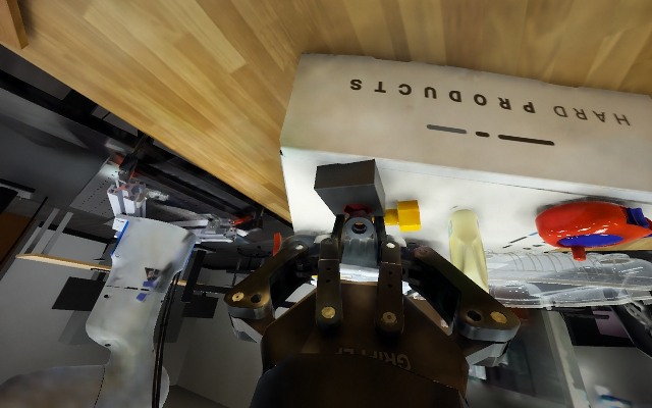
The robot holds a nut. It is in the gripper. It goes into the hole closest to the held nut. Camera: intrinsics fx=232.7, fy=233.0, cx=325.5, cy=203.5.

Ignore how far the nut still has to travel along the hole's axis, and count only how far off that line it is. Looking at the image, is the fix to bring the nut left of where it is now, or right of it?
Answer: The fix is to bring it left.
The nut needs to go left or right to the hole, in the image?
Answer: Left
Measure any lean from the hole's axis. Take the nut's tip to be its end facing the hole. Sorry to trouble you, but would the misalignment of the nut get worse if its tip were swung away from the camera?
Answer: Yes
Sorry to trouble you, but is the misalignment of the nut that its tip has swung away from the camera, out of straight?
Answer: Yes
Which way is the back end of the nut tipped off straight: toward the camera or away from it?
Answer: The back end is tipped toward the camera.
